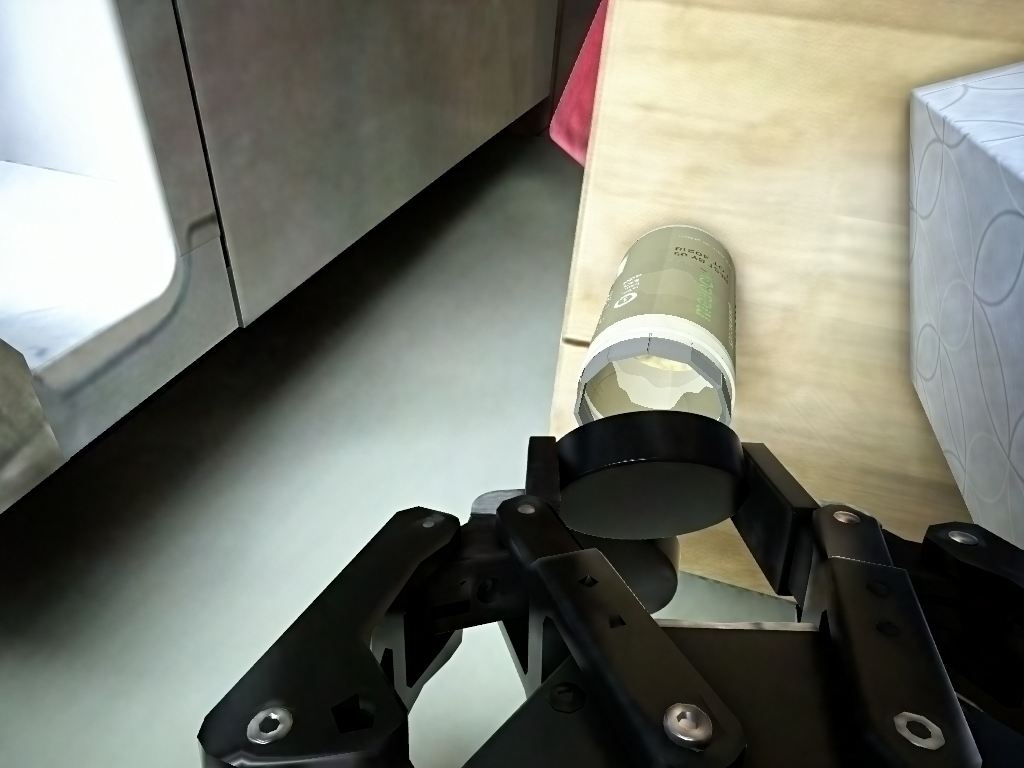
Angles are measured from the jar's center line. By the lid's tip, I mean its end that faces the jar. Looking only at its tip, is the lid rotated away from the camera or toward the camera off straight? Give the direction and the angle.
Toward the camera, 21°

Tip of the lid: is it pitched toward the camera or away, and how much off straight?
Toward, 21°

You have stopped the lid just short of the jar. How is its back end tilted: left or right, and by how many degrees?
Right, 15°
